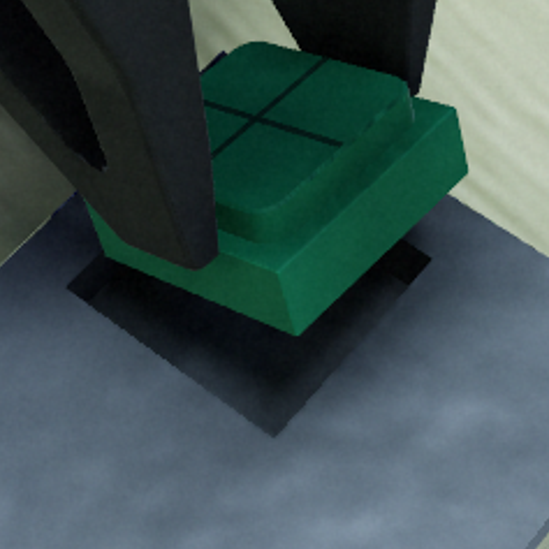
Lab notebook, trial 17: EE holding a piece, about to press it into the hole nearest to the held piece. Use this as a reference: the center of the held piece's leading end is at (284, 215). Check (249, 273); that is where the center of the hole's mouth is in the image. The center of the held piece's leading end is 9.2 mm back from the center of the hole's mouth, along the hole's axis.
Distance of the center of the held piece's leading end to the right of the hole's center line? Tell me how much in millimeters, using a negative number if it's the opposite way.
3
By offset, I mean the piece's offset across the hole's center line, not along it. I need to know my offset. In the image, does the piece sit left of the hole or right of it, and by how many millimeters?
Right of it, 3 mm
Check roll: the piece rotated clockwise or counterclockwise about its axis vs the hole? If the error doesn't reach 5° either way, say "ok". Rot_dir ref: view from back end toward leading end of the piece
ok
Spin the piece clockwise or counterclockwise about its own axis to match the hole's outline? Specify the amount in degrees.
counterclockwise, 2°
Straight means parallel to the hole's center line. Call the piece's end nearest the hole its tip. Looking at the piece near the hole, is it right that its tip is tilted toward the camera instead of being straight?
Yes
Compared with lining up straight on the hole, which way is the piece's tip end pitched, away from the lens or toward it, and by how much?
Toward the lens, 17°
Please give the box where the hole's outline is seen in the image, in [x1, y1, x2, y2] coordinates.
[65, 125, 432, 438]
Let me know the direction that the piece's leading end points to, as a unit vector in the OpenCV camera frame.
[0.28, 0.73, 0.62]
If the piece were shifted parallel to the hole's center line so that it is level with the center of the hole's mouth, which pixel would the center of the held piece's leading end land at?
(278, 257)
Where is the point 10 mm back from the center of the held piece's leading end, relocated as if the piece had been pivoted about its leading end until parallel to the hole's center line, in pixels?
(290, 166)
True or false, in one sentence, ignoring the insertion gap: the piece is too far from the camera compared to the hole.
True, it is too far from the camera.
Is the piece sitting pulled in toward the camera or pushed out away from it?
Pushed out away from the camera, 3 mm.
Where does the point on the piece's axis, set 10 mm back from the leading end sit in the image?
(264, 148)
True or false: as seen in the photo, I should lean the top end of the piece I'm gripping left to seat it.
False
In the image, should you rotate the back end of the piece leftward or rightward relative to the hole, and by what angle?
Rightward, 19°
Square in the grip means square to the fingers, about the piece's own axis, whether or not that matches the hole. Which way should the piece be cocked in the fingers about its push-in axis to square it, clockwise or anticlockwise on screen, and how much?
clockwise, 4°
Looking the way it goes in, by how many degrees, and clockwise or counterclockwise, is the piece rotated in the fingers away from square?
It's rotated 4° counterclockwise away from square.
